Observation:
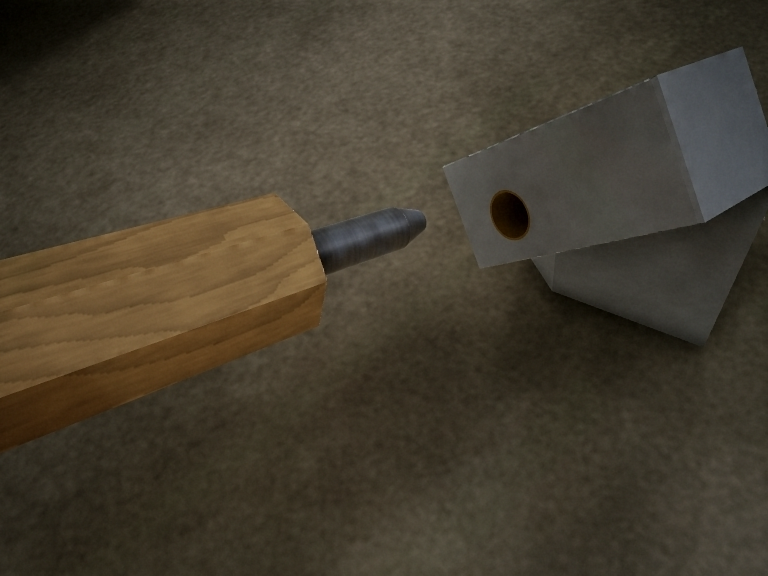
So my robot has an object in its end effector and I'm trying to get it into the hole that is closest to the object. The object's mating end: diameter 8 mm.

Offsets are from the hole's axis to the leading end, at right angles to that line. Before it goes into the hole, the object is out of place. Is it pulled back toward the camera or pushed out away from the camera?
Pulled back

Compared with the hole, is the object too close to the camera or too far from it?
Too close

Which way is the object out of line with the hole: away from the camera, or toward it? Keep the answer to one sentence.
It is out of line toward the camera.

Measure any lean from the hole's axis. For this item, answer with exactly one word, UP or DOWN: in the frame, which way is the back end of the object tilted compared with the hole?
UP

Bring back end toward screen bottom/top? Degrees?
Toward screen bottom, 3°

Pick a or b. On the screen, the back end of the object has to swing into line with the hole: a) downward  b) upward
a

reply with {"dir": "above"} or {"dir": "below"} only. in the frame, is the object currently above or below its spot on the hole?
{"dir": "above"}

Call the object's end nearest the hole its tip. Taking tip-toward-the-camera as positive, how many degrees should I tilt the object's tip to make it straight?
4 degrees
